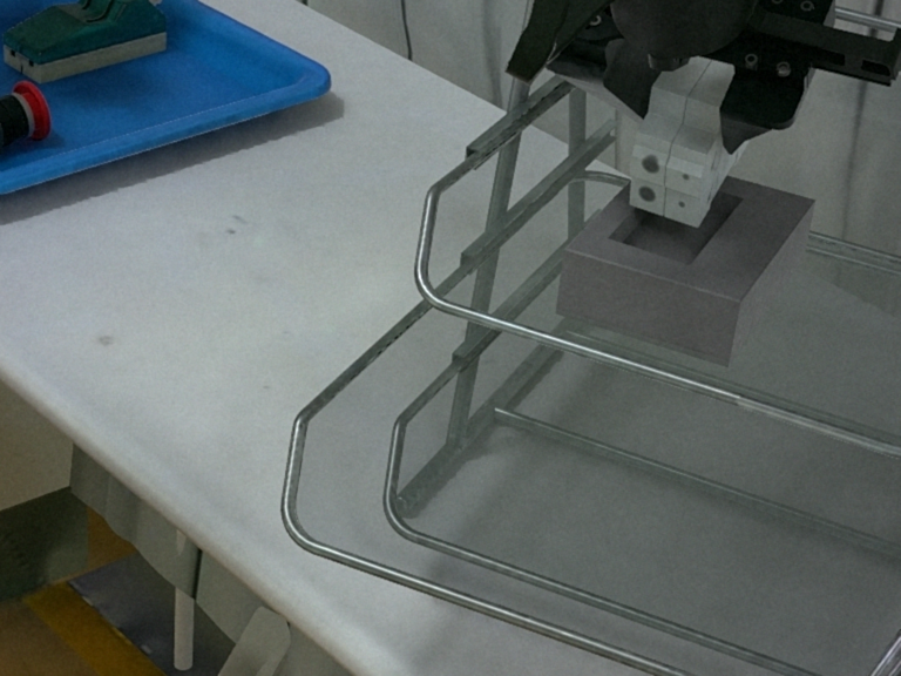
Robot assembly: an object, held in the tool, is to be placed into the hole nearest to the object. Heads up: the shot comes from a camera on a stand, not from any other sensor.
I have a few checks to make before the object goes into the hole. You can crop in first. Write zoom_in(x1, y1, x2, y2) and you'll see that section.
zoom_in(560, 0, 900, 340)
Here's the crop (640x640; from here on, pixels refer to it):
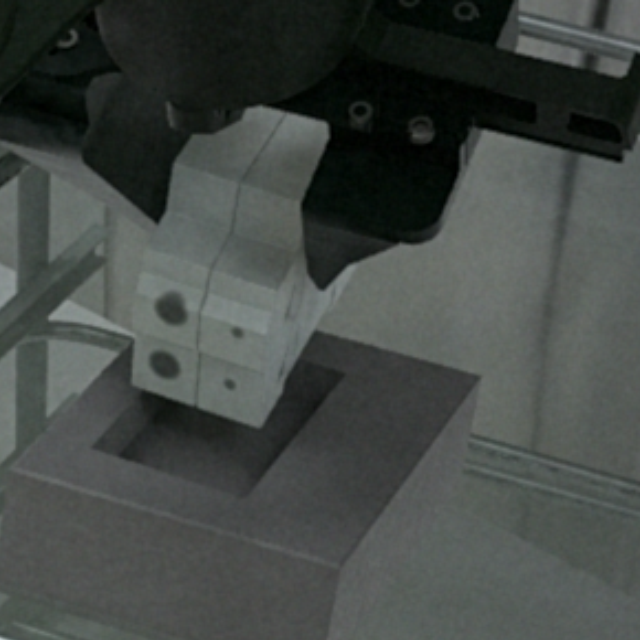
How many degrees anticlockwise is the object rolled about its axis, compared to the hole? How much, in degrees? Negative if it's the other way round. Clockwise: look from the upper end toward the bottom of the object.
0
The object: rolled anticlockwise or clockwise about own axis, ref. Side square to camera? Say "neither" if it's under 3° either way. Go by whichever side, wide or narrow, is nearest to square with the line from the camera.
clockwise
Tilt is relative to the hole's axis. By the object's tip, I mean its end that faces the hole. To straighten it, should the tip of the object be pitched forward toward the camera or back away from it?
The tip should be pitched forward toward the camera.
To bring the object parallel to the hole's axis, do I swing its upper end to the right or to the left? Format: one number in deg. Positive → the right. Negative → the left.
4
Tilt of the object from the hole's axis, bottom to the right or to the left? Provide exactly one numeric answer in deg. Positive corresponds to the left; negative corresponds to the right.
-4
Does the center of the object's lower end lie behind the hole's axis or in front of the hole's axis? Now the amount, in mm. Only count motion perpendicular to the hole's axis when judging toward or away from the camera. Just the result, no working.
24.5 mm behind
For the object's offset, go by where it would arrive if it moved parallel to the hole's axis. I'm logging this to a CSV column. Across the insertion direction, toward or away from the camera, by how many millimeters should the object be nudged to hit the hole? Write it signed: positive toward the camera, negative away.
24.5
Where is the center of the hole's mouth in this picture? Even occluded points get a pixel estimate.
x=221, y=409
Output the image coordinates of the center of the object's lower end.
x=246, y=324
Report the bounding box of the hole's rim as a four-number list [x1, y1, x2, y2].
[86, 327, 349, 498]
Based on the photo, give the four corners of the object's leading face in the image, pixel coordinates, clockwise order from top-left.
x=233, y=224, x=360, y=259, x=261, y=429, x=127, y=391
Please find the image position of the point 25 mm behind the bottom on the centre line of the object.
x=254, y=239
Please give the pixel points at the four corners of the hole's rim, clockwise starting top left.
x=200, y=327, x=349, y=369, x=245, y=498, x=86, y=451
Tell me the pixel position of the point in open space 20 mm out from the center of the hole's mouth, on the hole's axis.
x=234, y=331
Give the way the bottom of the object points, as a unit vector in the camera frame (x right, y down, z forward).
[0.02, 0.72, 0.70]
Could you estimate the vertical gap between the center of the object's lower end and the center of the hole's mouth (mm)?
10.8
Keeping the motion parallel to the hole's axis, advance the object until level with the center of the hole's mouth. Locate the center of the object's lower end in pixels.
x=239, y=365
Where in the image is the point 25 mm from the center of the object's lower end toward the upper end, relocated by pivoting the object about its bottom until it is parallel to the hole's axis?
x=263, y=226
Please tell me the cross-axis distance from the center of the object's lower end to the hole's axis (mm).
24.6
